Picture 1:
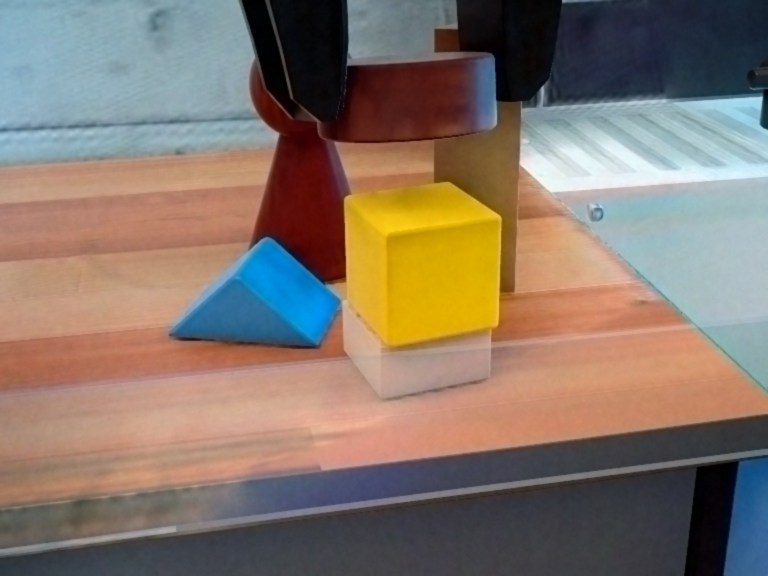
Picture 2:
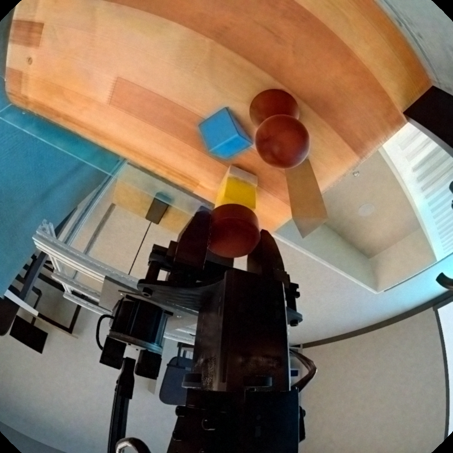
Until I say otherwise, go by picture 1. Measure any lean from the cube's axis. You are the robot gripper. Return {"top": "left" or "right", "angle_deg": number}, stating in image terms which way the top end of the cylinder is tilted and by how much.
{"top": "left", "angle_deg": 3}

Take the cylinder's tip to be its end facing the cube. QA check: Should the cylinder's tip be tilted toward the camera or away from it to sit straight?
The tip should be tilted 9° away from the camera.

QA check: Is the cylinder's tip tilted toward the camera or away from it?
The tip is tilted 9° toward the camera.

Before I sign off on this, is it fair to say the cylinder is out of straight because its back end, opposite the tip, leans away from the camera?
Yes

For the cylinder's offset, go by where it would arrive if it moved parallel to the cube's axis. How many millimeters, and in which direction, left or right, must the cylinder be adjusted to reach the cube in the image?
2.9 mm, right

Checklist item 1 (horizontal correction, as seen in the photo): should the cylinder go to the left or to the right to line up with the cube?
Right

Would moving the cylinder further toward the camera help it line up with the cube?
Yes

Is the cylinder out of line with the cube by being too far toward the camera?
No

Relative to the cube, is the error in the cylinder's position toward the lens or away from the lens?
Away from the lens
